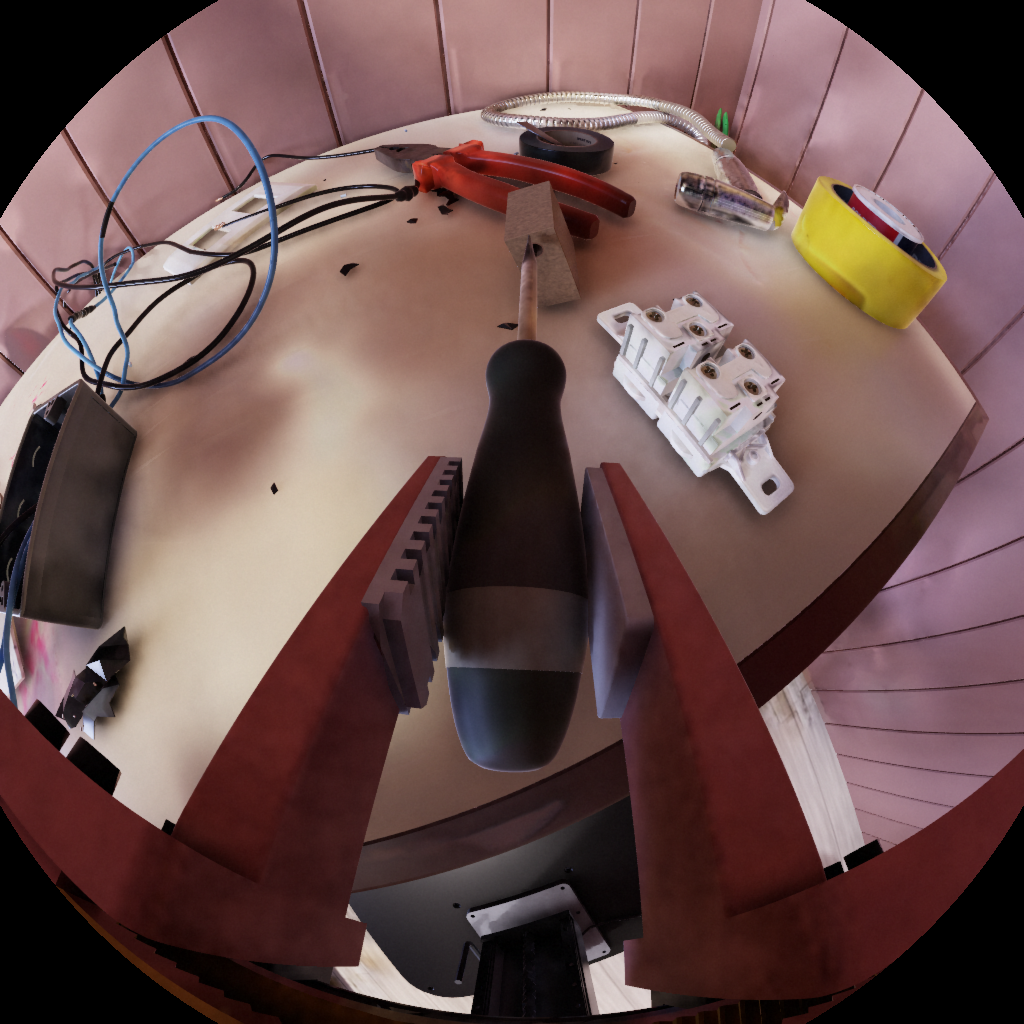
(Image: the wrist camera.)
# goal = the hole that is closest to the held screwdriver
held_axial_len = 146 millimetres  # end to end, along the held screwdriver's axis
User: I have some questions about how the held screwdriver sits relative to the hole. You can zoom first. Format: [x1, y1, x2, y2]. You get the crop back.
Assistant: [450, 170, 580, 300]
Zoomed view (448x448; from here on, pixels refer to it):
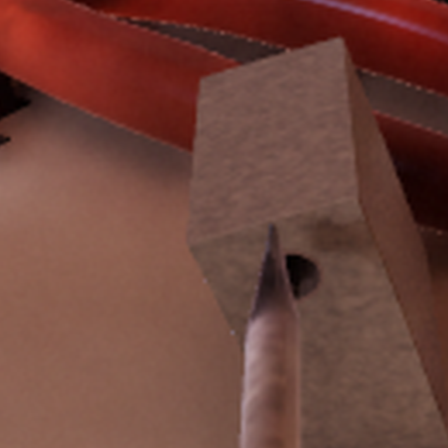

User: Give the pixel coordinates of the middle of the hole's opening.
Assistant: (291,276)

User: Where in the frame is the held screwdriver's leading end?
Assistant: (276,238)

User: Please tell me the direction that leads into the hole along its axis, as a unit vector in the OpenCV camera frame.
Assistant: [0.03, -0.94, 0.34]

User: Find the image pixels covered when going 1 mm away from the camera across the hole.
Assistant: 7.5

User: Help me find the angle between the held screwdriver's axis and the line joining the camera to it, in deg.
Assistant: 26.8°

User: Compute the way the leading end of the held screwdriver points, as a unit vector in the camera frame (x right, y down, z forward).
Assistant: [0.05, -0.91, 0.42]

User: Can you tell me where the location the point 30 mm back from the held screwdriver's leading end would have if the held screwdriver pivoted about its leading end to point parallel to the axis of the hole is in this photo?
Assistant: (277,417)

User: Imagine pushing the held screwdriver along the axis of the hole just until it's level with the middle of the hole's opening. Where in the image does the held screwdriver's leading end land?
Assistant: (276,224)

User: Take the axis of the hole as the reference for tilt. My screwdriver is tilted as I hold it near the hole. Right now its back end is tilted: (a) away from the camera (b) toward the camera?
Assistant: b

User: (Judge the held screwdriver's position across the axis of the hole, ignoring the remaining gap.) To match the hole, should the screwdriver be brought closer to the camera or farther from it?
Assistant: Farther

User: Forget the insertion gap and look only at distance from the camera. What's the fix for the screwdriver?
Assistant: Move it away from the camera.

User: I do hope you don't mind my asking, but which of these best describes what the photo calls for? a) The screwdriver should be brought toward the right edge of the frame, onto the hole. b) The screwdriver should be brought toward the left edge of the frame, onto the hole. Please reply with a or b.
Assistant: a

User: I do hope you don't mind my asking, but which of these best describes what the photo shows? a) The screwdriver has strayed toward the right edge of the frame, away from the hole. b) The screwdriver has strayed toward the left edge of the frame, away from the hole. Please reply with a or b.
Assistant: b

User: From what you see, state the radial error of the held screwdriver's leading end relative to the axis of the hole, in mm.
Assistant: 6.9 mm
